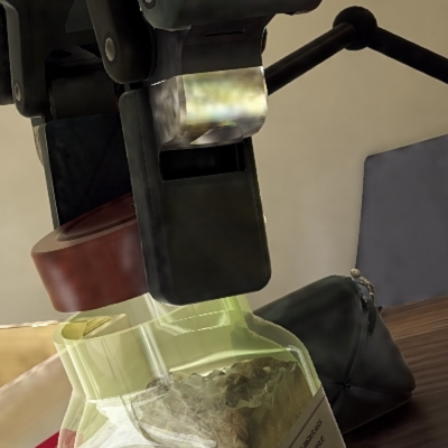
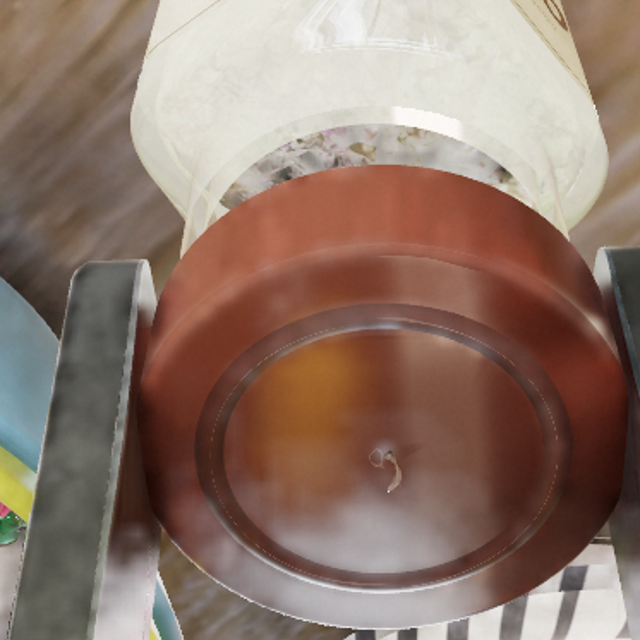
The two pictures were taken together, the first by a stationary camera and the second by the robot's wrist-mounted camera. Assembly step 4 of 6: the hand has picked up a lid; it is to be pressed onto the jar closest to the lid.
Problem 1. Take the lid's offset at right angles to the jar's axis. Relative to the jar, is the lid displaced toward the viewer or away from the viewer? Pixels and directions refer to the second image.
Away from the viewer

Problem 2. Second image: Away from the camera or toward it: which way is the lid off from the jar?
away

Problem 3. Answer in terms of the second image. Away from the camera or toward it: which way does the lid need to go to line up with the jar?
toward
